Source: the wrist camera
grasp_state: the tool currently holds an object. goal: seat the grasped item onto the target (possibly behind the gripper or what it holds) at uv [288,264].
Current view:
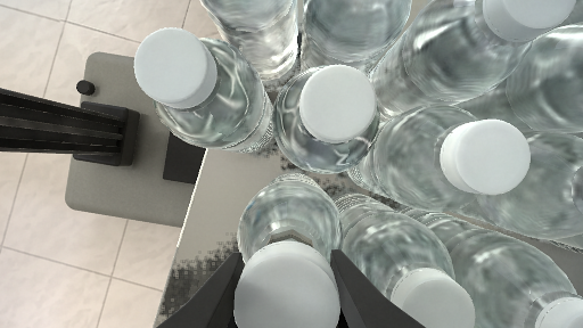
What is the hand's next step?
Shift the object 2 mm away from the camera. Then slide it straight on.

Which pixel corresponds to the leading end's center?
(287,288)

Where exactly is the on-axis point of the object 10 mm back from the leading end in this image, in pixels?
(286,301)

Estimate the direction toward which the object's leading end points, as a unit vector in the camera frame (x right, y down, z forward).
[0.01, -0.04, 1.00]

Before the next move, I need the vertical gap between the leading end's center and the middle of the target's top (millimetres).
30 mm

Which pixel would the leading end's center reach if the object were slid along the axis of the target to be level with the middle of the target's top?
(289,260)

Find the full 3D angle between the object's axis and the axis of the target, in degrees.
2 degrees
